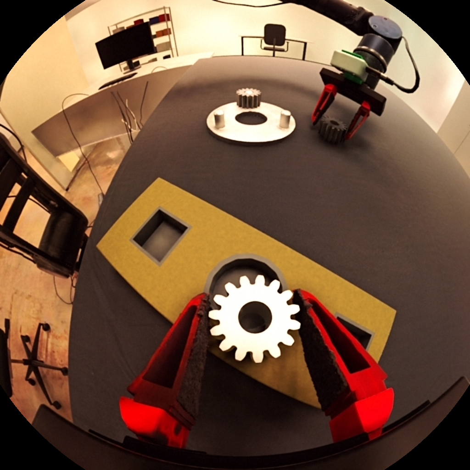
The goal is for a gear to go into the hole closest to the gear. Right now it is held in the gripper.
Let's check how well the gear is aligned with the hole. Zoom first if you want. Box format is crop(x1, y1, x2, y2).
crop(100, 210, 350, 460)
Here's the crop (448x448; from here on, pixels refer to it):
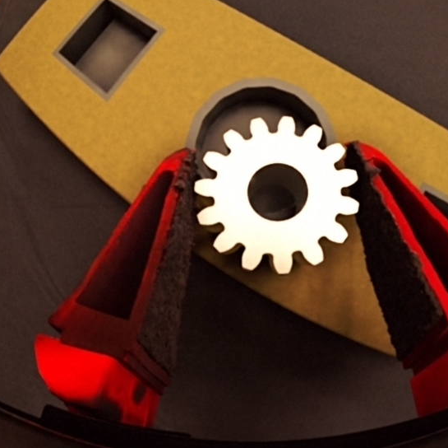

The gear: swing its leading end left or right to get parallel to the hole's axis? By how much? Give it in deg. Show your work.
Leading end at (272, 206)
20 mm back along its center line: (276, 195)
If it were straight, that would be at (276, 206)
The difference has a component of 0.0 px right
At about 3.83 px/mm, that's 0.0 / 3.83 = 0.0 mm
Its back end leans asin(0.0 / 20) = 0° that way
=> 0°

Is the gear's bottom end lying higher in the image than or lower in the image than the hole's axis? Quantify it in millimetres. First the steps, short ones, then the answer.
Leading end at (272, 206), hole at (261, 148)
Gap along the axis ≈ 3.4 mm
Pushed straight in, it lands at (272, 206)
Its miss has a component of 59.0 px down in the image
Scale that way ≈ 2.95 px/mm
Offset = 59.0 / 2.95 = 20.0 mm
=> 20.0 mm lower

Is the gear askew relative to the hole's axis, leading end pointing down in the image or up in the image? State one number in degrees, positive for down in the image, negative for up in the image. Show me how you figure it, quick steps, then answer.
Leading end at (272, 206)
20 mm back along its center line: (276, 195)
If it were straight, that would be at (276, 206)
The difference has a component of 11.1 px up in the image
At about 3.72 px/mm, that's 11.1 / 3.72 = 3.0 mm
Its back end leans asin(3.0 / 20) = 9° that way, so its leading end points down in the image
=> 9

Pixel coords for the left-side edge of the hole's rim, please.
(195, 148)

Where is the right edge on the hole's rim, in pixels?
(327, 145)

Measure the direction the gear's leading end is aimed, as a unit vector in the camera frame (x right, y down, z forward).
[0.03, 0.59, 0.81]
